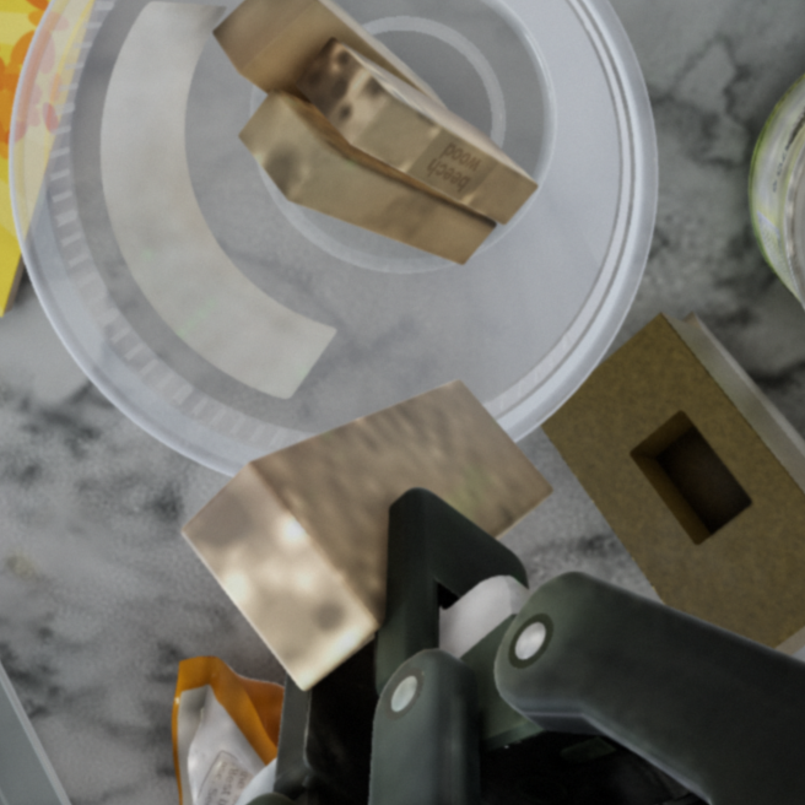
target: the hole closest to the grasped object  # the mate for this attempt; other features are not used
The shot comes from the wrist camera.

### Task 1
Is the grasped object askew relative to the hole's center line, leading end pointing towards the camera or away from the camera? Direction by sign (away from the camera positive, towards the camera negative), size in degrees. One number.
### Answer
11
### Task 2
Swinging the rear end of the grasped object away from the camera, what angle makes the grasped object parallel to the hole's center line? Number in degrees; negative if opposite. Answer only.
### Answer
11
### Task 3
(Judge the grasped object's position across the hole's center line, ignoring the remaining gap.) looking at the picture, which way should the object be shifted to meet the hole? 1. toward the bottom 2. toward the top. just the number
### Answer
2
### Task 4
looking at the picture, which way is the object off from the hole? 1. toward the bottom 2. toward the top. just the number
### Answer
1
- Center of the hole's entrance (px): [689, 476]
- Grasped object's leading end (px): [478, 459]
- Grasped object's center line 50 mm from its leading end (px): [357, 529]
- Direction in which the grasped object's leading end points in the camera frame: [0.39, -0.08, 0.92]
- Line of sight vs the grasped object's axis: 22°
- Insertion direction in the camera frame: [0.53, 0.17, 0.83]
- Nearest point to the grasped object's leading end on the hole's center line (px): [479, 444]
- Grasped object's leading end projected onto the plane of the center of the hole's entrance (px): [688, 487]
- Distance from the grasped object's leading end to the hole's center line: 3 mm
